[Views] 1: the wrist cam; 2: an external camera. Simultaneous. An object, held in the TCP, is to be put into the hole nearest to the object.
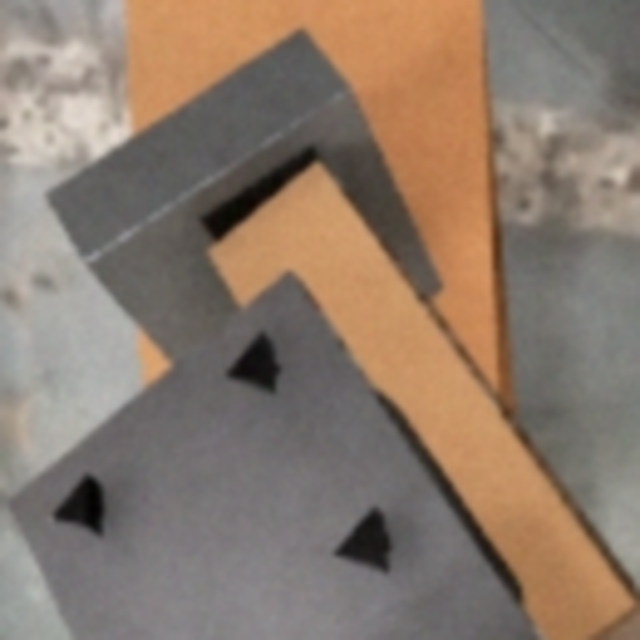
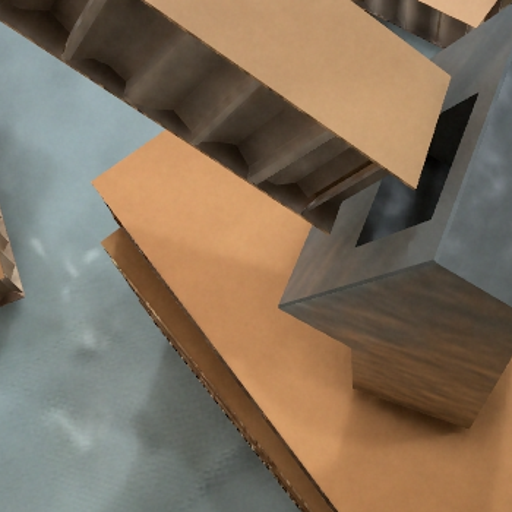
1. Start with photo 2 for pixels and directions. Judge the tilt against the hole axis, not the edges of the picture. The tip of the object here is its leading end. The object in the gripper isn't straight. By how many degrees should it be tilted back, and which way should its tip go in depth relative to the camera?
2°, tip toward the camera
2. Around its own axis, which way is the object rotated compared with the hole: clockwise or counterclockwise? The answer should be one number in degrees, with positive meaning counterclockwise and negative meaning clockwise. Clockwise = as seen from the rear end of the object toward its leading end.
+9
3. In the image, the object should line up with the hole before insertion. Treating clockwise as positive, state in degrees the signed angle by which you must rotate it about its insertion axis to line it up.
+9°
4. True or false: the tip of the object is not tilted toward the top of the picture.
True
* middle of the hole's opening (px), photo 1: (287, 225)
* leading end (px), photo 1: (300, 245)
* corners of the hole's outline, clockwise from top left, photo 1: (197, 220), (320, 139), (368, 230), (256, 303)
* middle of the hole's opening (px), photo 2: (413, 173)
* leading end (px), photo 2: (387, 158)
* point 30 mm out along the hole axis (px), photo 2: (278, 90)
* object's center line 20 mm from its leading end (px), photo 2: (302, 98)
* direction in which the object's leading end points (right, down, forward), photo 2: [0.82, 0.50, 0.28]
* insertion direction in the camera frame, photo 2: [0.85, 0.47, 0.23]
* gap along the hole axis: 6 mm
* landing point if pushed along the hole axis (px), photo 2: (413, 173)
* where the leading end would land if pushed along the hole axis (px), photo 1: (287, 226)
